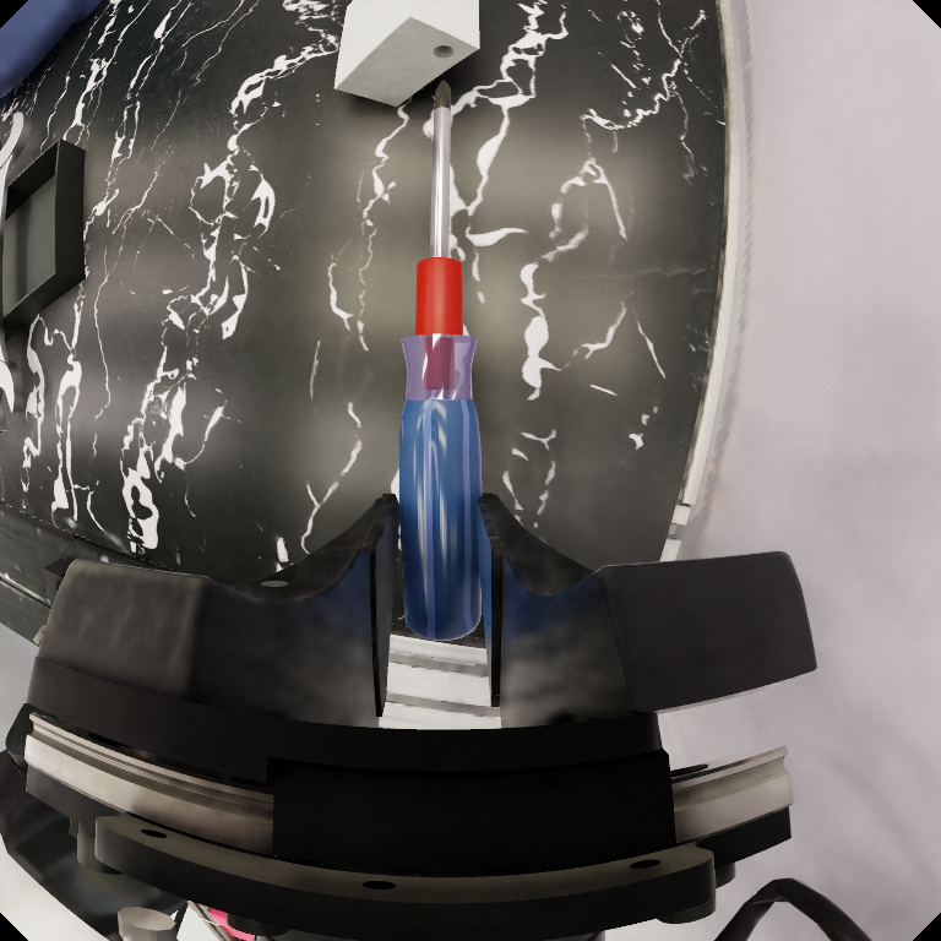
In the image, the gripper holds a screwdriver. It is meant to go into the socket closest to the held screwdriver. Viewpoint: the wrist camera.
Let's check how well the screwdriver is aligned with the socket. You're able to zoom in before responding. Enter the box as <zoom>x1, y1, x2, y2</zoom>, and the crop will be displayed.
<zoom>390, 0, 520, 130</zoom>
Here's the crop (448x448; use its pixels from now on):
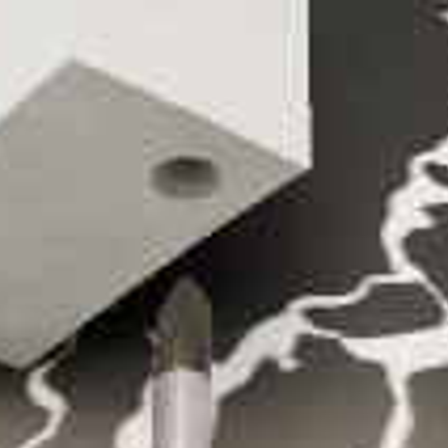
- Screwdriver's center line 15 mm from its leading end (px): (182,378)
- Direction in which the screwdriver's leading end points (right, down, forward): [0.00, -0.99, -0.16]
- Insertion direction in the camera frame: [0.00, -0.98, -0.21]
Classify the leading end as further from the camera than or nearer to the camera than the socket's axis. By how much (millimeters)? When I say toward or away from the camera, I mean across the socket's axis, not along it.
Nearer, 2.6 mm
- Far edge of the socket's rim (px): (185,200)
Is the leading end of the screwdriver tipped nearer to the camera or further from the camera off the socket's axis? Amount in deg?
Further, 3°
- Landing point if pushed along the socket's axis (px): (188,165)
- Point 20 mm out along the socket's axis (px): (183,301)
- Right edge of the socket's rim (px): (224,179)
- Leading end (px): (185,279)
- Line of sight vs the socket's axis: 48°
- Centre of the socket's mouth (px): (186,178)
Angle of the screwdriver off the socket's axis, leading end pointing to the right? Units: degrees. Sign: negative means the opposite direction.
0
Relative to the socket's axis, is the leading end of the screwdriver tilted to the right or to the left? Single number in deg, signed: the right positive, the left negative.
0
